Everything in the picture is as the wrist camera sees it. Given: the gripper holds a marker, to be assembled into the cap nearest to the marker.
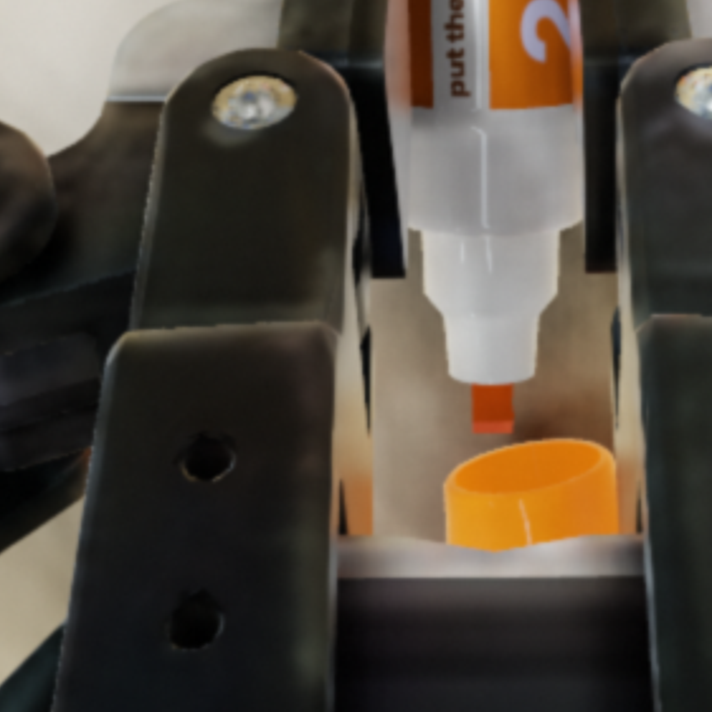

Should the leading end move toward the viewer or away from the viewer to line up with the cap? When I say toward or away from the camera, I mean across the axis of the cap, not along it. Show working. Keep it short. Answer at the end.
Leading end at (492, 438), cap at (527, 467)
Gap along the axis ≈ 4.0 mm
Pushed straight in, it lands at (500, 483)
Its miss has a component of 11.3 px toward the viewer
Scale that way ≈ 3.62 px/mm
Offset = 11.3 / 3.62 = 3.1 mm
Final answer: Away
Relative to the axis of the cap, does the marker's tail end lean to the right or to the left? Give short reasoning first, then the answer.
Leading end at (492, 438)
30 mm back along its center line: (488, 89)
If it were straight, that would be at (431, 94)
The difference has a component of 57.0 px to the right
At about 11.83 px/mm, that's 57.0 / 11.83 = 4.8 mm
Its tail end leans asin(4.8 / 30) = 9° that way, so its leading end points to the left
Final answer: Right
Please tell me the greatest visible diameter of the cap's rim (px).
146 px
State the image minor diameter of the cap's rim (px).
45 px
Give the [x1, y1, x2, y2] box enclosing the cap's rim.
[456, 442, 600, 493]
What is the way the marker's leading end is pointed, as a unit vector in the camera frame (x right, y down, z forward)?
[0.01, 1.00, 0.07]
